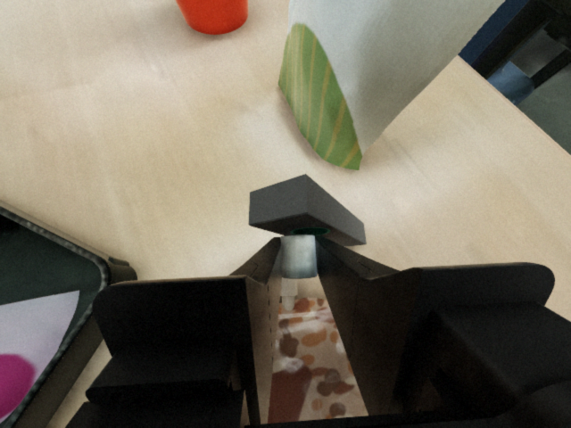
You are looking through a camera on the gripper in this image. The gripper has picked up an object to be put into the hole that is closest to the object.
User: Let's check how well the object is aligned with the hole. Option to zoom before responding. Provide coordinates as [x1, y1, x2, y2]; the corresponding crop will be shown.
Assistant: [240, 180, 360, 300]
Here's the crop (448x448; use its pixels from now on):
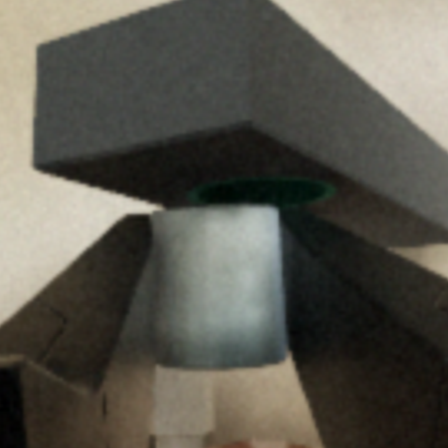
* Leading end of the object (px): (213, 209)
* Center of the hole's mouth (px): (260, 194)
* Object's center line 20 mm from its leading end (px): (219, 352)
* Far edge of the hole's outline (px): (259, 207)
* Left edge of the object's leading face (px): (149, 212)
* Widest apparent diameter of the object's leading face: 129 px
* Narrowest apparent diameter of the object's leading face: 13 px
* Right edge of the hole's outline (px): (326, 192)
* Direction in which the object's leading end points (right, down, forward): [-0.03, -0.98, 0.21]
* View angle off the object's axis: 84 deg
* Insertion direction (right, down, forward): [-0.01, -0.95, 0.31]
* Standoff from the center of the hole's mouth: 3.0 mm
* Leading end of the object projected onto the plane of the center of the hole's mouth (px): (212, 189)
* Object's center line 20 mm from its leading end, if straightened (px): (217, 352)

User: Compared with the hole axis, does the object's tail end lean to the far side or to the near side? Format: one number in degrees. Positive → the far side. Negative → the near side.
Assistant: 6

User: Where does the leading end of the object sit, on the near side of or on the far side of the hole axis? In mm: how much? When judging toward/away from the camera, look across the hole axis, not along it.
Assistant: Unclear from this view: probably between 10.0 mm to the near side and 1.0 mm to the far side. A closer look or another angle would help.

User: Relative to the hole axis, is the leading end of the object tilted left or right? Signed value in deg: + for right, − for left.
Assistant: -1
